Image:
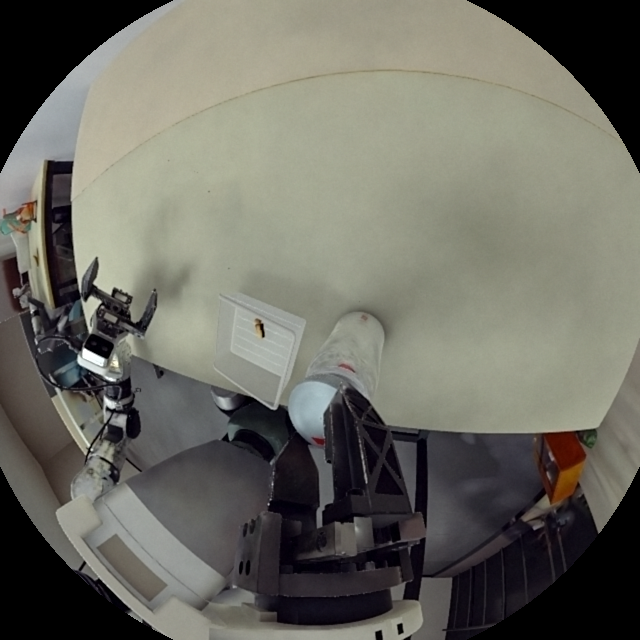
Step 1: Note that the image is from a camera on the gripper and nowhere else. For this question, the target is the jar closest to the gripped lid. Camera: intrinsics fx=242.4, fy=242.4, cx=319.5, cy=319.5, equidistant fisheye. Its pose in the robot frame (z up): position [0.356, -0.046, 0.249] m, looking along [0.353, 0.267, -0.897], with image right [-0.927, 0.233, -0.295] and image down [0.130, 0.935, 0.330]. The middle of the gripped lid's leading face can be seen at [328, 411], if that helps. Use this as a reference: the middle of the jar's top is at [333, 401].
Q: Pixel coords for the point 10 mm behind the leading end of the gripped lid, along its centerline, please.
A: [320, 418]
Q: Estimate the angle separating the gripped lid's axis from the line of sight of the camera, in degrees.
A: 41
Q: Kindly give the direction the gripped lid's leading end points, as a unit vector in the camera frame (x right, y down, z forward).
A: [0.50, -0.15, 0.85]
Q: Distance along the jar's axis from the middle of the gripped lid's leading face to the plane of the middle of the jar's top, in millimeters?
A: 7 mm
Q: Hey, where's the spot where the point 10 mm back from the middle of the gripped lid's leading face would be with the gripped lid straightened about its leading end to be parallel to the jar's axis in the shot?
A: [324, 421]
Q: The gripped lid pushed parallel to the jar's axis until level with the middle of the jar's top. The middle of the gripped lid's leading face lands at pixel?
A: [331, 403]
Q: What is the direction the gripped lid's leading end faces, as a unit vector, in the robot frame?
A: [-0.18, 0.20, -0.96]
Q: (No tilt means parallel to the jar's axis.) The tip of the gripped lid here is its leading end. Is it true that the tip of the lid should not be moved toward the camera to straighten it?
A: No
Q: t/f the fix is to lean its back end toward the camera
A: false
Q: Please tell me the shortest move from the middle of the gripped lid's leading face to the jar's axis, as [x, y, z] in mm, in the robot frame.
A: [-1.3, -1.9, 0.0]
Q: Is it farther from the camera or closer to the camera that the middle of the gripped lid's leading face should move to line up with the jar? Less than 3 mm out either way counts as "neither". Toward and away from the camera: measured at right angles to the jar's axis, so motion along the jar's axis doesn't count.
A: neither
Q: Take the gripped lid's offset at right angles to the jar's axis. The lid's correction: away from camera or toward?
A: Toward the camera.
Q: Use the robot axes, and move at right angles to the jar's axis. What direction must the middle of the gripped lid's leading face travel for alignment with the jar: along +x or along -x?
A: -x
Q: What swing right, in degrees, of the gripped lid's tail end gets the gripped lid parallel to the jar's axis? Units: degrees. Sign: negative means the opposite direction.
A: +15
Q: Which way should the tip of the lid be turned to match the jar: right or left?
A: Left
